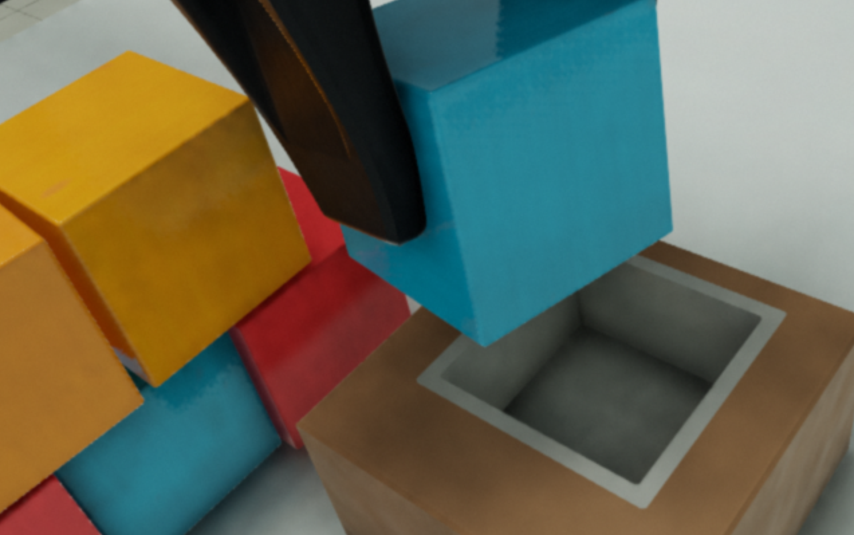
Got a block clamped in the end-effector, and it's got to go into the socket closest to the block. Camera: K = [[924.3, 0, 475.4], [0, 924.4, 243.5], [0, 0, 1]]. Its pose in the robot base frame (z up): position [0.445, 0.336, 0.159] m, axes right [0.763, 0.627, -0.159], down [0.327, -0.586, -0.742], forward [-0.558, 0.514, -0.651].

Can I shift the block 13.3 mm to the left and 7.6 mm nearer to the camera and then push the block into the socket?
No. That move goes the wrong way. Tilt the block's back end 10° nearer to the camera, pivoting on its bottom. Turn it 12° anticlockwise, as seen from its back end. Shift the block 13.3 mm to the right and 7.6 mm nearer to the camera. Then slide it straight in.
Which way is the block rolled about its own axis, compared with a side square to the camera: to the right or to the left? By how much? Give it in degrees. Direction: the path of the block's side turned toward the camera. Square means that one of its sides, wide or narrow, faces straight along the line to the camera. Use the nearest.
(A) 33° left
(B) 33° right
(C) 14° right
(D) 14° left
B
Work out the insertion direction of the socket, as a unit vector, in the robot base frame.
[0.00, 0.00, -1.00]
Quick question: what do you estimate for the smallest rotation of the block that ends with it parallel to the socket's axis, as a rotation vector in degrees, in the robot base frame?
[7, 7, 0]
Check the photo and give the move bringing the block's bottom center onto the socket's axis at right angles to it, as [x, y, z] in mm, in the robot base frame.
[15.0, 3.2, 0.0]
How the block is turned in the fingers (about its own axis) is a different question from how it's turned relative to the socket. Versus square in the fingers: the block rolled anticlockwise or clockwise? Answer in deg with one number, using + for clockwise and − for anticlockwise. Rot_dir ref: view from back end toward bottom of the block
2
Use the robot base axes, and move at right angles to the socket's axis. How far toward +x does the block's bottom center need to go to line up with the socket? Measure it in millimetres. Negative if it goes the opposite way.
15.0
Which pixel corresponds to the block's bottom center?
[505, 245]
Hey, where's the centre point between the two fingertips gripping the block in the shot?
[495, 163]
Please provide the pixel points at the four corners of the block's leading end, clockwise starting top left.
[348, 257], [521, 167], [675, 232], [484, 350]
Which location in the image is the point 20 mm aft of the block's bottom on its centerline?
[485, 137]
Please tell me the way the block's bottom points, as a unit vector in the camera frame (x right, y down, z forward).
[0.17, 0.84, 0.51]
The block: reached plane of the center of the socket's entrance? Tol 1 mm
no
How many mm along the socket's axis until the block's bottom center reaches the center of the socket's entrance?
19.7 mm
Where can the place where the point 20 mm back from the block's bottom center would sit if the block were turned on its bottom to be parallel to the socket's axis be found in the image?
[487, 148]
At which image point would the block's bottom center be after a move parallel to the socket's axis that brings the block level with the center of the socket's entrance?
[520, 326]
